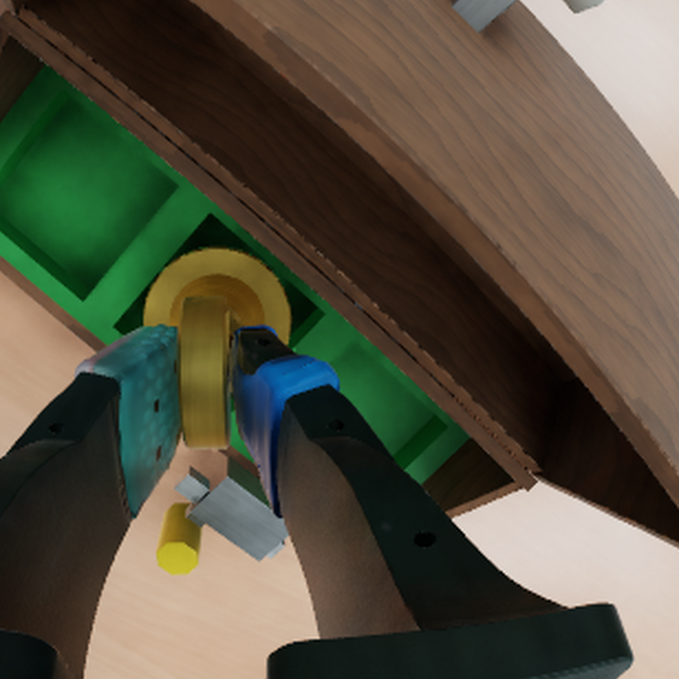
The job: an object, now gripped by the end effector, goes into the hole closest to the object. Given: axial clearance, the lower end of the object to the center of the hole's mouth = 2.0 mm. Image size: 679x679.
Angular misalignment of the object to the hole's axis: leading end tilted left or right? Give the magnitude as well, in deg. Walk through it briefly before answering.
Leading end at (217,318)
50 mm back along its center line: (209,360)
If it were straight, that would be at (207,381)
The difference has a component of 1.7 px right
At about 5.02 px/mm, that's 1.7 / 5.02 = 0.3 mm
Its rear end leans asin(0.3 / 50) = 0° that way
So: 0 degrees

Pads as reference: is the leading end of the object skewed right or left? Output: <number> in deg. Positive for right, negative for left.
0

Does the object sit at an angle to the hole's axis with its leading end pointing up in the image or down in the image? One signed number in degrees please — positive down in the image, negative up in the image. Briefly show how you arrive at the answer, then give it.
Leading end at (217,318)
50 mm back along its center line: (209,360)
If it were straight, that would be at (207,381)
The difference has a component of 20.5 px up in the image
At about 4.74 px/mm, that's 20.5 / 4.74 = 4.3 mm
Its rear end leans asin(4.3 / 50) = 5° that way, so its leading end points down in the image
So: +5

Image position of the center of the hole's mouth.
(218,320)

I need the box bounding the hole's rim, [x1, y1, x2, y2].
[111, 211, 327, 420]

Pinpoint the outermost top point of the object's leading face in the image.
(217,245)

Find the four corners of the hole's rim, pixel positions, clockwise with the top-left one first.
(210,211), (327,313), (225,420), (111,326)

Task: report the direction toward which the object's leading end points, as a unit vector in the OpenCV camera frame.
[0.03, -0.19, 0.98]

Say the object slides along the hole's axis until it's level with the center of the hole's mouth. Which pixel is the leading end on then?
(218,316)
